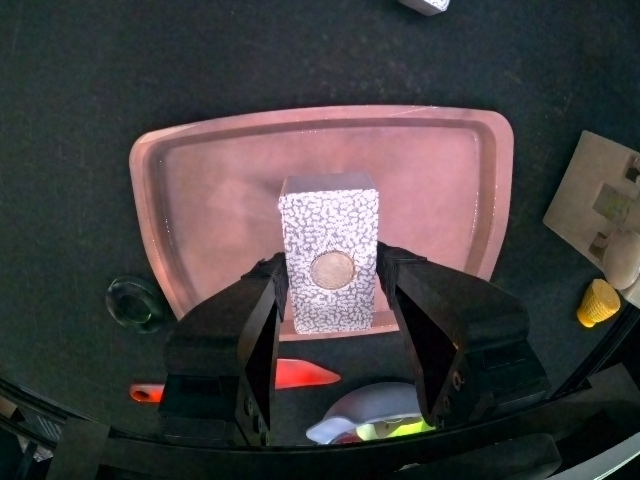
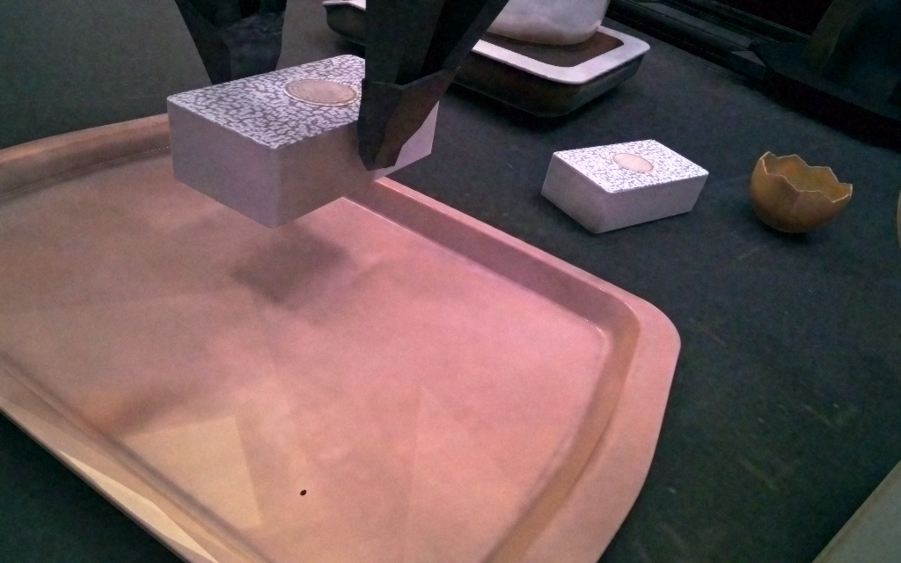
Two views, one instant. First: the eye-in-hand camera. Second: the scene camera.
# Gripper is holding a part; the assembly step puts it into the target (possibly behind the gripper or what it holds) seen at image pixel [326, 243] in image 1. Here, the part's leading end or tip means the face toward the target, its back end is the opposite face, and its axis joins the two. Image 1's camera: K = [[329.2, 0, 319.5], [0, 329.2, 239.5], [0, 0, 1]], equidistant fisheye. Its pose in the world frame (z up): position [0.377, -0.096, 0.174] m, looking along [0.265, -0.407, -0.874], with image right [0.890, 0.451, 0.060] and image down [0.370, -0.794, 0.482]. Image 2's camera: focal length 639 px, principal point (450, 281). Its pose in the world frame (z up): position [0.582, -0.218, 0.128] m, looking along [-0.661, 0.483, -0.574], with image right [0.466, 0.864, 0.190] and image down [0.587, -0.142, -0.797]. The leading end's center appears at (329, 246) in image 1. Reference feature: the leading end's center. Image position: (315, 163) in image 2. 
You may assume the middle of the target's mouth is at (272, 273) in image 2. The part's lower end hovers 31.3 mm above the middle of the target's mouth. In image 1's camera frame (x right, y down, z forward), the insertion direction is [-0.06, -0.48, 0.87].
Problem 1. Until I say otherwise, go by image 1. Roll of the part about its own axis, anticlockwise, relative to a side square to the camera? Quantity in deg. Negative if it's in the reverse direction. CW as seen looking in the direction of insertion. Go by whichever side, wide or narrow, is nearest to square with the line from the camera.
-4

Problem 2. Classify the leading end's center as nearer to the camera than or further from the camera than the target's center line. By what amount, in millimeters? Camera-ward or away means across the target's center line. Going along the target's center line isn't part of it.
Nearer, 15.7 mm

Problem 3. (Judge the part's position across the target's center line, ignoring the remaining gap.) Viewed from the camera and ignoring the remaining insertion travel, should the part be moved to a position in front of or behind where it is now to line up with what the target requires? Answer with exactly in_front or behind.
behind

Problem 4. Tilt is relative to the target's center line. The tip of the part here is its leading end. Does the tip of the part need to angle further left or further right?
Further left
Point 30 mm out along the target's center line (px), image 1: (330, 272)
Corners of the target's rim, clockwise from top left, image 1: (129, 147), (501, 124), (467, 311), (188, 335)
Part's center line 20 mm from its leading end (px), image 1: (332, 270)
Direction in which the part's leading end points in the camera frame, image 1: [-0.03, -0.48, 0.87]
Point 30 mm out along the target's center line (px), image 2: (276, 184)
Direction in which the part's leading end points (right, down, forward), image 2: [-0.17, 0.81, 0.56]
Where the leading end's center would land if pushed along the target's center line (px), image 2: (309, 252)
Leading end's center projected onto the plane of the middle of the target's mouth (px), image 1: (324, 217)

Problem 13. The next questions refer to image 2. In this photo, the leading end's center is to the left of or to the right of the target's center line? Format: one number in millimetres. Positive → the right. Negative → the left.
10.4

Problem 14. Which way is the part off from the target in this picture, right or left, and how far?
Right, 10.4 mm
